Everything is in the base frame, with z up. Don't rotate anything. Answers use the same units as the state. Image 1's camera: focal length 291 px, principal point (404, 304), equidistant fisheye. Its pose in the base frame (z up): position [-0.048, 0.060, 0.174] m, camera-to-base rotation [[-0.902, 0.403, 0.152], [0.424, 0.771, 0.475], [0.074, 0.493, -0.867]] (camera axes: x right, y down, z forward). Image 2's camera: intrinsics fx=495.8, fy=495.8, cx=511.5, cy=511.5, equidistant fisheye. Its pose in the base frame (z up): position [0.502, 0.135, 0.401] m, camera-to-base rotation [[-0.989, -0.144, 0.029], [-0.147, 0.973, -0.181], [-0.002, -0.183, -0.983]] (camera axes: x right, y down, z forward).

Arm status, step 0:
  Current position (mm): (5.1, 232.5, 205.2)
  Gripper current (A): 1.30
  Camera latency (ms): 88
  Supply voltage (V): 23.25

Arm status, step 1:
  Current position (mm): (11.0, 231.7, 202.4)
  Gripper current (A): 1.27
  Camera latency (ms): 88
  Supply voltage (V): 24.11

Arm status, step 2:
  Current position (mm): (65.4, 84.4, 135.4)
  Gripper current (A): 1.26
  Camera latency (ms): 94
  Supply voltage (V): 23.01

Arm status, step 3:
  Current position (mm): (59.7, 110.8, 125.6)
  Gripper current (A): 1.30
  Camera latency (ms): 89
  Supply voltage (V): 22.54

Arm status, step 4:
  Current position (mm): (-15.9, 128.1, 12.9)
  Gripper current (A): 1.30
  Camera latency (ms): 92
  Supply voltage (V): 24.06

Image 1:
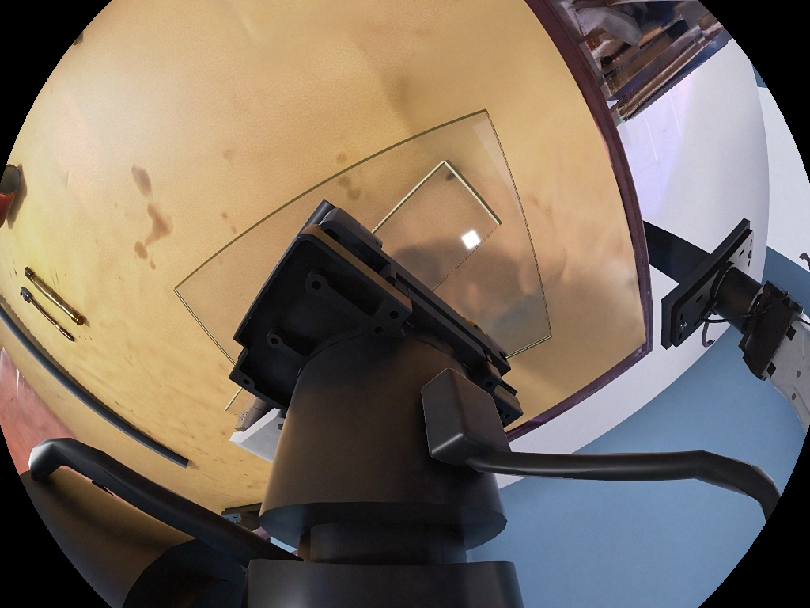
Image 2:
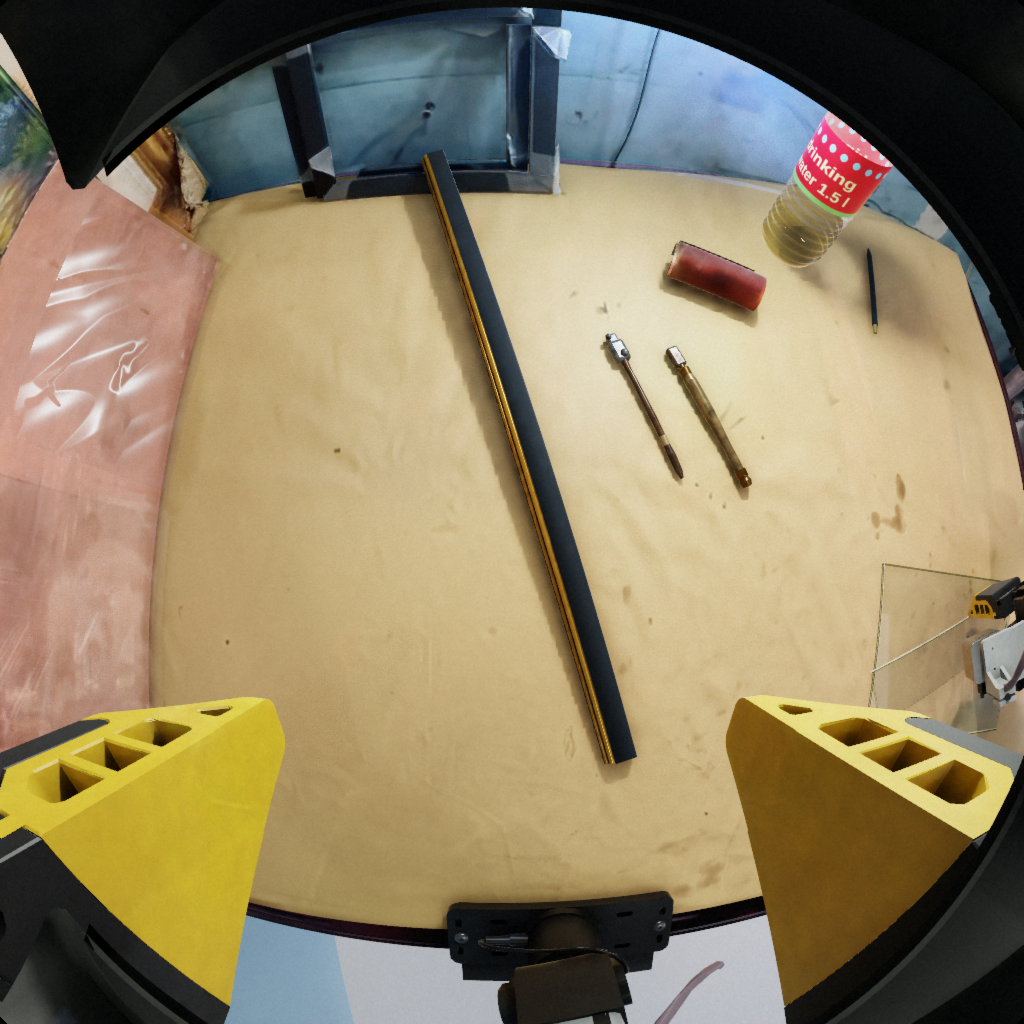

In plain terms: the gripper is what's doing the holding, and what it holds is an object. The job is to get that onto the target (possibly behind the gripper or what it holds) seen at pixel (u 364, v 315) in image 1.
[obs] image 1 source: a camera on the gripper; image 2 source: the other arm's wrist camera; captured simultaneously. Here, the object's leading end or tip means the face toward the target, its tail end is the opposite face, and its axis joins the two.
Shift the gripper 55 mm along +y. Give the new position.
(-15.9, 183.1, 12.9)
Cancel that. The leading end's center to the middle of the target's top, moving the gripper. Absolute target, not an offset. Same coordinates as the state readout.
(-38.6, 131.9, -4.5)
